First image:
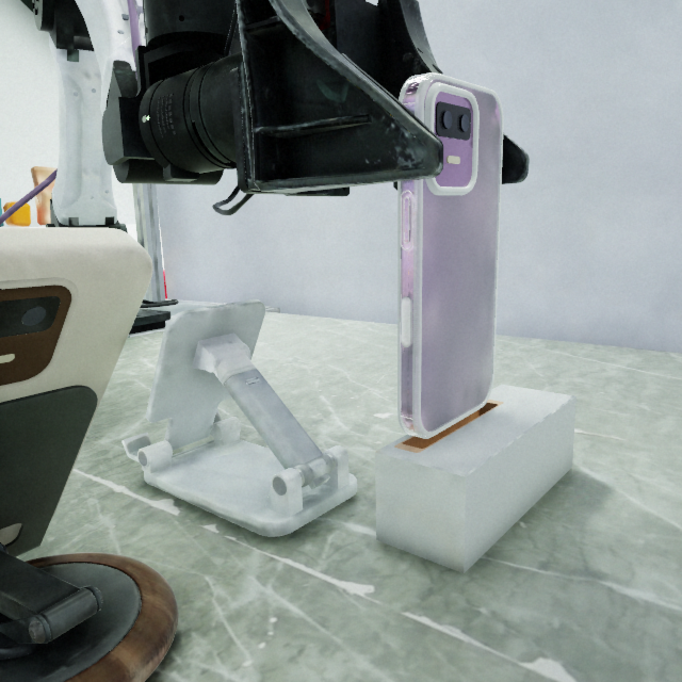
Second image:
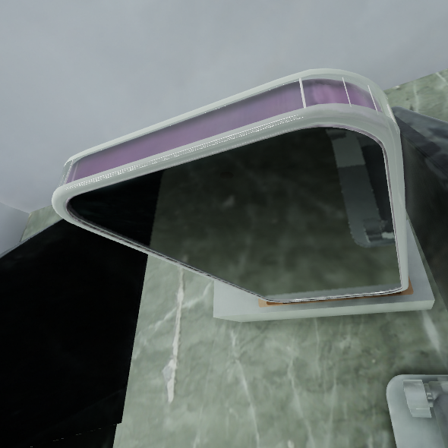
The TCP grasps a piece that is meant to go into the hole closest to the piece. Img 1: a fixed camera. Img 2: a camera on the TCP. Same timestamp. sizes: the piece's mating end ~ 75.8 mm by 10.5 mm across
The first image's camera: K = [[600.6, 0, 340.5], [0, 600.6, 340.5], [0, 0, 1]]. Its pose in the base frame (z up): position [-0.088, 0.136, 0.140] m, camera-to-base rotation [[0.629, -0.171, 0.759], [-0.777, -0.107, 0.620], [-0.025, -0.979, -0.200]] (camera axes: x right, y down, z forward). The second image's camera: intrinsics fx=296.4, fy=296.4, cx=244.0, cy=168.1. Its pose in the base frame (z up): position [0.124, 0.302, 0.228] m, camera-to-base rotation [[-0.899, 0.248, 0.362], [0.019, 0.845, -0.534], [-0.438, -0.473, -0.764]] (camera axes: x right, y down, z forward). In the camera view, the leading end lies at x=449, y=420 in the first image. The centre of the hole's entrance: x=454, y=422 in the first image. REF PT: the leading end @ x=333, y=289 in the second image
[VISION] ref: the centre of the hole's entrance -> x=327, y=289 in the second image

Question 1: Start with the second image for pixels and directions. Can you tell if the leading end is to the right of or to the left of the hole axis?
Right

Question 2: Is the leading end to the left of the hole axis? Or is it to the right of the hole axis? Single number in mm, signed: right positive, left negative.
4

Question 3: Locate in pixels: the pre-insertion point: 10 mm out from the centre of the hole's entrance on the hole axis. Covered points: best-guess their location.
x=323, y=286

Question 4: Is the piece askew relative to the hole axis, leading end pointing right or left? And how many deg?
1° left

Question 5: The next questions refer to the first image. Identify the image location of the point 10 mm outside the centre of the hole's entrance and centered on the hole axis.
x=454, y=402

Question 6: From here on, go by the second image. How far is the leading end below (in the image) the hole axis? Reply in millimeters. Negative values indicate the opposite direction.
0

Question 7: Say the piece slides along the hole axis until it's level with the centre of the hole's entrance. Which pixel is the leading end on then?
x=334, y=289

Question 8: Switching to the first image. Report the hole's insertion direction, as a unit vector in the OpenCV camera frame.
[0.02, 0.98, 0.20]

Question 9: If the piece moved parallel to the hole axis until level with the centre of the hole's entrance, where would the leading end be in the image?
x=449, y=424

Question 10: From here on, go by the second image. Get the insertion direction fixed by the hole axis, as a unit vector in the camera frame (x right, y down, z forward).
[0.44, 0.47, 0.76]

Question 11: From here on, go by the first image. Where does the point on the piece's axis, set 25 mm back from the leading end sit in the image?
x=450, y=370

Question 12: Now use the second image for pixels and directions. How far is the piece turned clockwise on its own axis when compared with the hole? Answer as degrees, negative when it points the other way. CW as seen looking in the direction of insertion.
0

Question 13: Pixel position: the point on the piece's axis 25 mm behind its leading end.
x=323, y=280

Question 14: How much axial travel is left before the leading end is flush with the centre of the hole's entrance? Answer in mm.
2 mm

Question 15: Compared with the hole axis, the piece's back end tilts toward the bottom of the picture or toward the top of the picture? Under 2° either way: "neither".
neither
